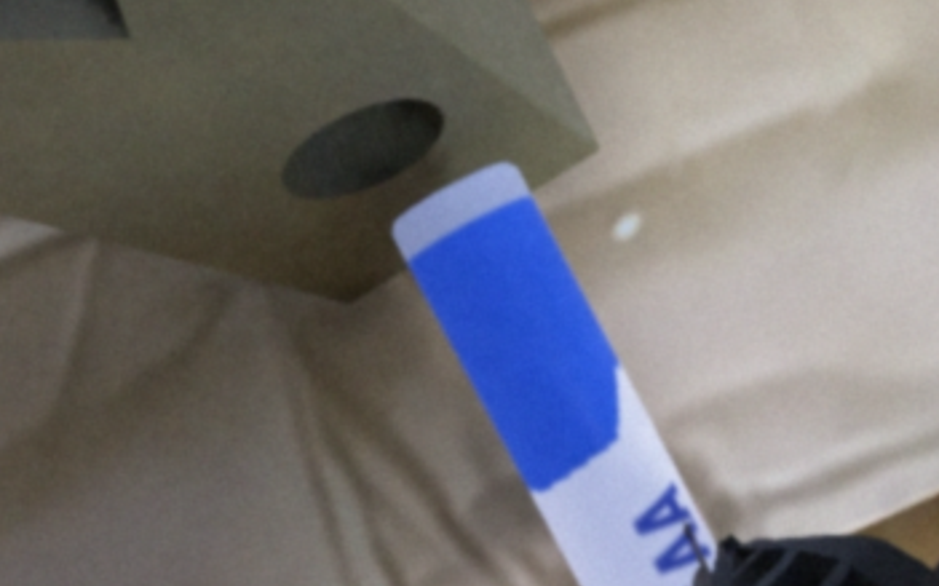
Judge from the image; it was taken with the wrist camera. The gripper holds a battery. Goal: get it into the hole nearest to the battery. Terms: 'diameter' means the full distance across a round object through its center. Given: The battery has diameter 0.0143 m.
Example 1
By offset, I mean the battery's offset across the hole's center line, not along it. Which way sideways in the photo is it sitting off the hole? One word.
right
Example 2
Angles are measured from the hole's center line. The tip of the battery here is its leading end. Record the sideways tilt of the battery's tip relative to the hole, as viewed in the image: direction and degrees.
Left, 3.4°
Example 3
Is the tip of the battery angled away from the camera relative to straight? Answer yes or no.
no
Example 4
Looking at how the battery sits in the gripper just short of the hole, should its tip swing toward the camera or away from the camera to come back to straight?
Its tip should swing 14.3° away from the camera.
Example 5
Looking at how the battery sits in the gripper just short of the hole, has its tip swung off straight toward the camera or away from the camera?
Its tip has swung 14.3° toward the camera.
